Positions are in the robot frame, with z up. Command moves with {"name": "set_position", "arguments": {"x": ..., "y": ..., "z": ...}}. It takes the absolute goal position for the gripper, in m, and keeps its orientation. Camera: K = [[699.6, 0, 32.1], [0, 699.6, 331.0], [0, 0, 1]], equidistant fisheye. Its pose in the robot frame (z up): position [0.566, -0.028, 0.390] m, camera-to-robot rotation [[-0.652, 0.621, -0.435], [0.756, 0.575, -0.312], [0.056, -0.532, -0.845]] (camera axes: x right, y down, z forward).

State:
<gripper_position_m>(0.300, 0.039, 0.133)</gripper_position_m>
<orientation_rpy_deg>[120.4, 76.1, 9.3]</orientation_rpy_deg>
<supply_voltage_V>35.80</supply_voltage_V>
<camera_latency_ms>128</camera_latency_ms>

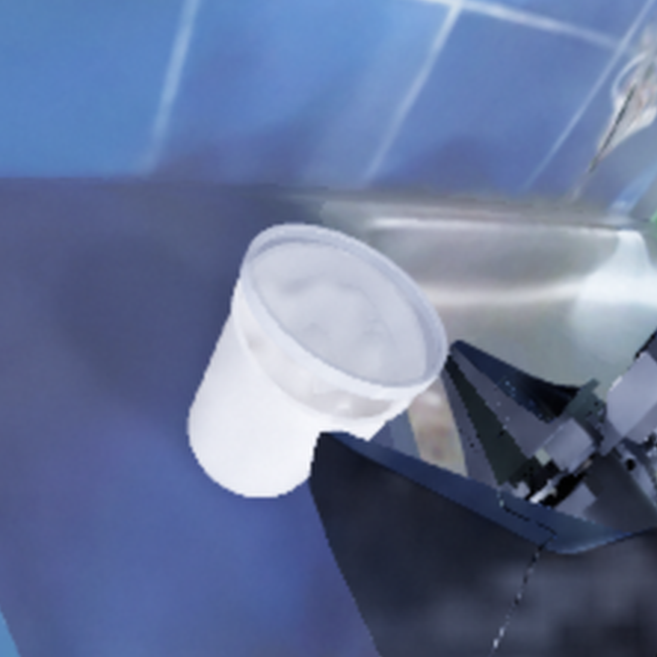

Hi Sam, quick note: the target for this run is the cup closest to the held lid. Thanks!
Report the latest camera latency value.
128 ms

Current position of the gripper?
(0.300, 0.039, 0.133)

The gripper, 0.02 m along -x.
{"name": "set_position", "arguments": {"x": 0.280, "y": 0.039, "z": 0.133}}
